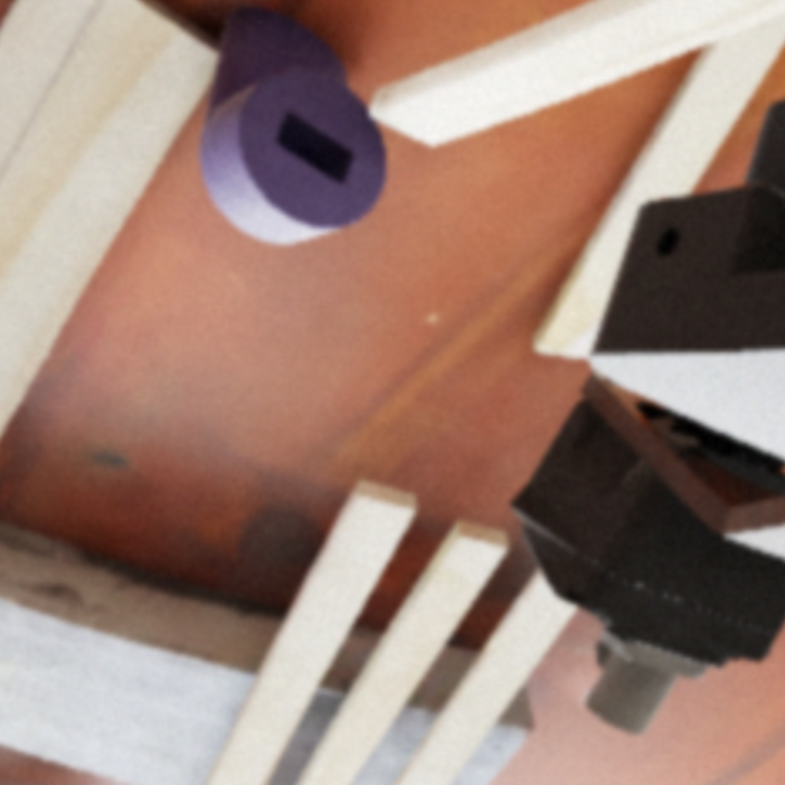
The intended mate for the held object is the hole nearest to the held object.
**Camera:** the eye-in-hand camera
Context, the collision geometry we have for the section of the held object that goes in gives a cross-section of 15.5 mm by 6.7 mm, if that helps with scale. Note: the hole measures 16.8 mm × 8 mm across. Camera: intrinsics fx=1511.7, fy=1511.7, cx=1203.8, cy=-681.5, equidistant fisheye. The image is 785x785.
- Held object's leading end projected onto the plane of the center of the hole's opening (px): (381, 128)
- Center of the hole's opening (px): (315, 148)
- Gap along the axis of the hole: 10.4 mm
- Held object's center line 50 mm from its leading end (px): (526, 69)
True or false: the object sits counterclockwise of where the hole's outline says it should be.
True.
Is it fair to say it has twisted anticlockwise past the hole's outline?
Yes
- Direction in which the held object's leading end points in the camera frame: [-0.79, 0.52, 0.31]
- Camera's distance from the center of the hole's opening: 33.4 cm
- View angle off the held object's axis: 30°
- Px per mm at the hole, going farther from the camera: 4.1
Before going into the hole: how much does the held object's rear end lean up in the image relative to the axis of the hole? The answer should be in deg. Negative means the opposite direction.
-1
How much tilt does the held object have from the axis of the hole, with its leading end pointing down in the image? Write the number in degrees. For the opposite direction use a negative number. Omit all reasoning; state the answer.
-1
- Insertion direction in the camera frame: [-0.78, 0.54, 0.31]
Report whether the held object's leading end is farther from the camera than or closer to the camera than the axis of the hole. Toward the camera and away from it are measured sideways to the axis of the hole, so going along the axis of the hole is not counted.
Farther
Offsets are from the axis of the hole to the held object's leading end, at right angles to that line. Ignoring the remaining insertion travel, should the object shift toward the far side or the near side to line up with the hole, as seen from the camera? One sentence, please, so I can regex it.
It should shift toward the near side.
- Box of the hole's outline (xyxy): [273, 110, 355, 185]
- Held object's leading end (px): (402, 118)
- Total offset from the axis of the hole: 17.2 mm
